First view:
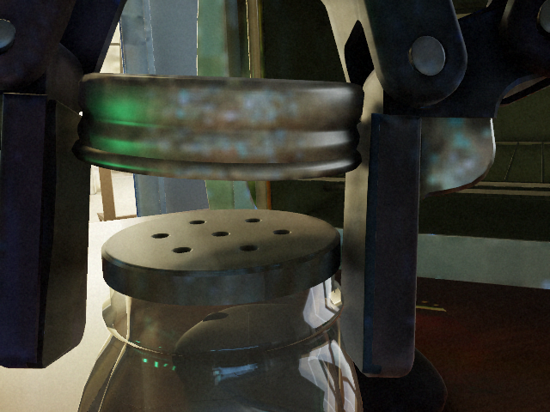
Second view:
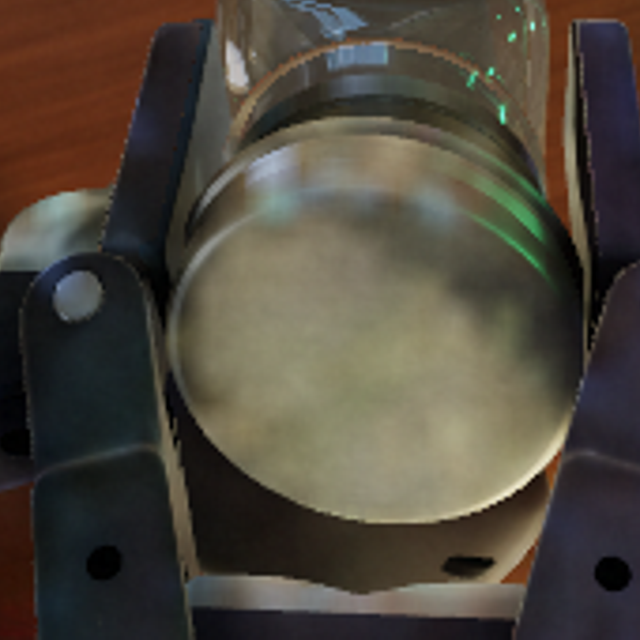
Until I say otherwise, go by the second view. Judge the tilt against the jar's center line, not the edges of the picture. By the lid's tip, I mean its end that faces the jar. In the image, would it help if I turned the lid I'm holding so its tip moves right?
No
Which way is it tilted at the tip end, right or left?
right
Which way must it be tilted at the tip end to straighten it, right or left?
left
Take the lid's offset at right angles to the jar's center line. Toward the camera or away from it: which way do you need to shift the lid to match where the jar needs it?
Away
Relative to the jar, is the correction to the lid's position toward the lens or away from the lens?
Away from the lens
